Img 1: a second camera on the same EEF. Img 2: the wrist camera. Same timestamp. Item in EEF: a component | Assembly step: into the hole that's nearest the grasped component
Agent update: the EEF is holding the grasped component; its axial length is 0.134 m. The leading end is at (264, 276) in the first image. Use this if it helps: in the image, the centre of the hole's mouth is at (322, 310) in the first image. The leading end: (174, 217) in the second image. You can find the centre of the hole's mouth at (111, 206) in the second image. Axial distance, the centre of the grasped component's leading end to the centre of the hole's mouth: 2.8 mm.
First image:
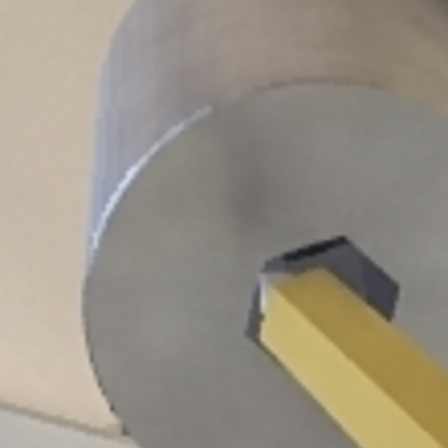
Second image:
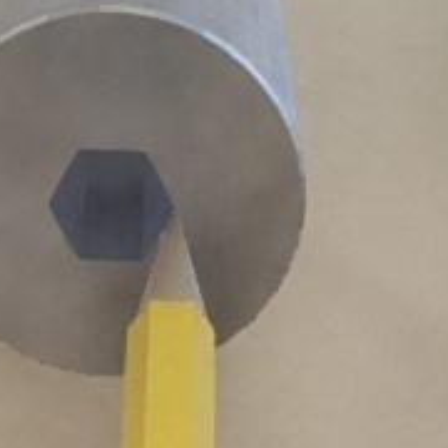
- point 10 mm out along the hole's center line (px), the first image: (330, 358)
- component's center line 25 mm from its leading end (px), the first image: (338, 346)
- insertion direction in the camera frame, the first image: [-0.06, -0.38, 0.92]
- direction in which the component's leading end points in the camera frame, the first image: [-0.22, -0.22, 0.95]
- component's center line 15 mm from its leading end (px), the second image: (171, 322)
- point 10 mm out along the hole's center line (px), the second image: (108, 251)
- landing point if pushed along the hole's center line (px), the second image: (174, 205)
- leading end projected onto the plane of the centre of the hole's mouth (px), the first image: (263, 264)
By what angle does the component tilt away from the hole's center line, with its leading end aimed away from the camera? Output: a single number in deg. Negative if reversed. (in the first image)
8
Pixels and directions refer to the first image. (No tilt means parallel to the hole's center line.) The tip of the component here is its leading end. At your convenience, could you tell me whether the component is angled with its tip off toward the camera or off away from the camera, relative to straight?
Away
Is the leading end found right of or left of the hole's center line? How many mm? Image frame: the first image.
4.1 mm left
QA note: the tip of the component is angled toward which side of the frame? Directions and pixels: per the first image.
Left
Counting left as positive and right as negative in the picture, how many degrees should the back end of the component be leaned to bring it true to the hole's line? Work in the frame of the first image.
11°
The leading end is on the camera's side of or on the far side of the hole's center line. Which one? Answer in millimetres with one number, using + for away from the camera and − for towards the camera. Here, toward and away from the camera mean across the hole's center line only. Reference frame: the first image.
-4.5
